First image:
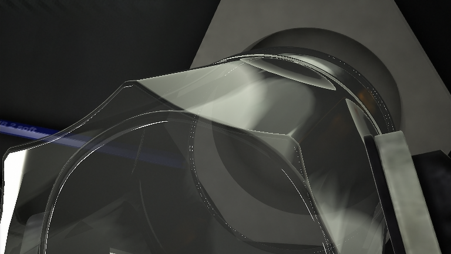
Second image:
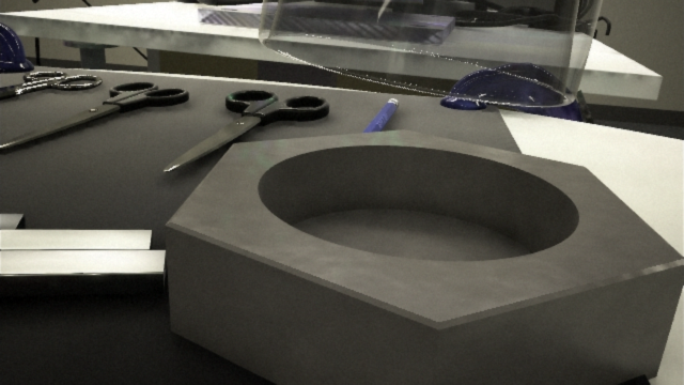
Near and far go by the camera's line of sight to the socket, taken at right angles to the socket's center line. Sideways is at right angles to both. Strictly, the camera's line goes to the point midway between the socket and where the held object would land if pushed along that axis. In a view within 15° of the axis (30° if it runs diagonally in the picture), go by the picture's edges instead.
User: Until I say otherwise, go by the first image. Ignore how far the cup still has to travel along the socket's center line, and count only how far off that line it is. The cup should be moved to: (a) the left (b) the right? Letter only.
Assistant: b
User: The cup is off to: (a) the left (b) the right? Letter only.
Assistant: a
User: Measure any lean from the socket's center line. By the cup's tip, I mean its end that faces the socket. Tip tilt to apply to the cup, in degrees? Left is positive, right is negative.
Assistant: +4°
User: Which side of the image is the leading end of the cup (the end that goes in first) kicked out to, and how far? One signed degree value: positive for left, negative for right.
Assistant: -4°
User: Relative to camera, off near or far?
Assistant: Far
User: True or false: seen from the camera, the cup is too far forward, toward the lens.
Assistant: False
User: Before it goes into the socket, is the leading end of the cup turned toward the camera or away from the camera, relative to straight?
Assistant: away
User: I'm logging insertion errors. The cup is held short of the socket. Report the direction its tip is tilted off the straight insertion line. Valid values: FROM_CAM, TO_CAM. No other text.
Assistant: FROM_CAM
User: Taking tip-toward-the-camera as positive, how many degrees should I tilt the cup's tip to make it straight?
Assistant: 6 degrees
